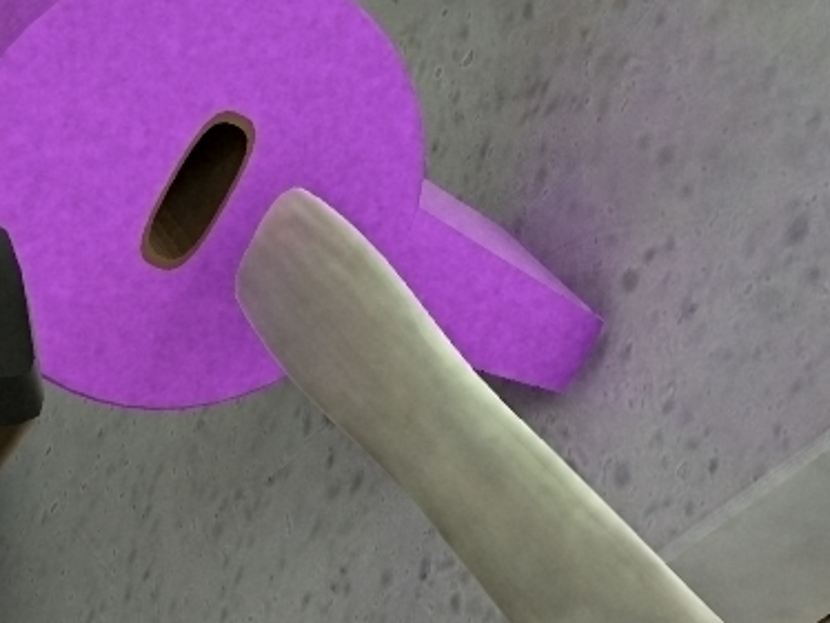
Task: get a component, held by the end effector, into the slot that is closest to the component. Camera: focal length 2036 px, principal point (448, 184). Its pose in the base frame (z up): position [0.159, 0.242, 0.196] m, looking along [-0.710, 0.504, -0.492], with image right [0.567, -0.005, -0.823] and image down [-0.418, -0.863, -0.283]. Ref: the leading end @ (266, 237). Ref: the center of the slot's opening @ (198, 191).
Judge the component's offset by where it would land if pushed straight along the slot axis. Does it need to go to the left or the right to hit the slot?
left

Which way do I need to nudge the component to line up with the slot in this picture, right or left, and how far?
Left, 5 mm

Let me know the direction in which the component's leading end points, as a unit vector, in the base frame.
[-0.72, 0.69, -0.10]

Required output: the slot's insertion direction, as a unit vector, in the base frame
[-0.67, 0.74, 0.00]

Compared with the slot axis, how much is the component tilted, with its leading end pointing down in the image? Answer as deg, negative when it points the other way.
6

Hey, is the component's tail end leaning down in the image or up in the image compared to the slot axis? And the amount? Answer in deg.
up, 6 deg

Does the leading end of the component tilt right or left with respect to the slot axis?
right

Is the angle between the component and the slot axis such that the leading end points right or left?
right

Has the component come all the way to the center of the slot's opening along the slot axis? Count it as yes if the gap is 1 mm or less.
no

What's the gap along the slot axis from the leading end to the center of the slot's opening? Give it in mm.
19 mm

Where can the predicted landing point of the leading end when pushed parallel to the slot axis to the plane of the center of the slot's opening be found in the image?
(227, 189)
